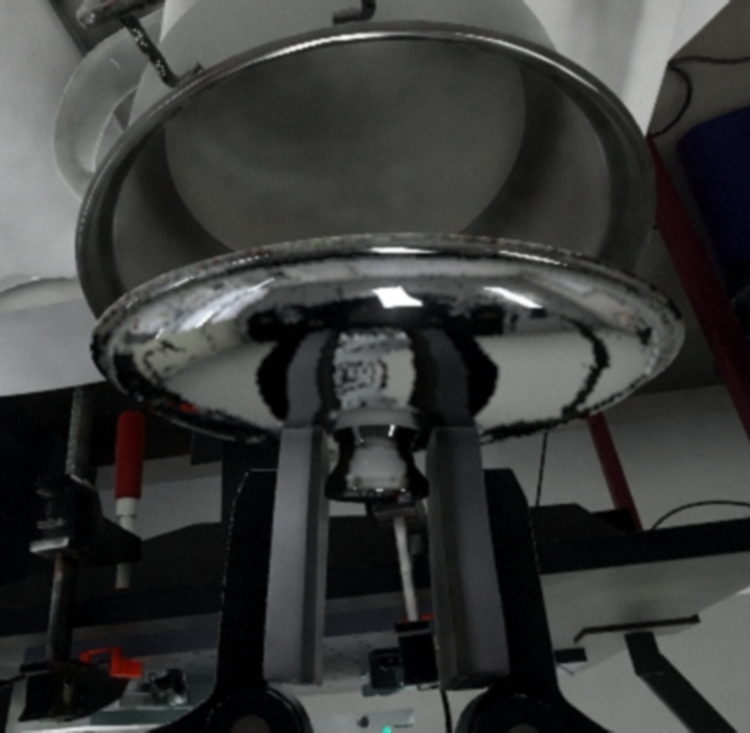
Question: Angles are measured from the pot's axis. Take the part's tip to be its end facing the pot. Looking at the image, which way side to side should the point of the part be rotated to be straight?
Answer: Left
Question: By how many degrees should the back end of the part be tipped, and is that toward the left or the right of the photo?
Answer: 6°, toward the right.
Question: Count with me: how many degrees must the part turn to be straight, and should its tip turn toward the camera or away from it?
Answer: 12 degrees, away from the camera.
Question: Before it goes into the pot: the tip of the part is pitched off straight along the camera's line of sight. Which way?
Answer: Toward the lens
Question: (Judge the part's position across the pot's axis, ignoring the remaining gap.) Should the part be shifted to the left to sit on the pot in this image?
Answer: Yes
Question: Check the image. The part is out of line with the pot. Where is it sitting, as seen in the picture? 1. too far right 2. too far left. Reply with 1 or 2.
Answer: 1
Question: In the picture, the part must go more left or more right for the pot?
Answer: More left
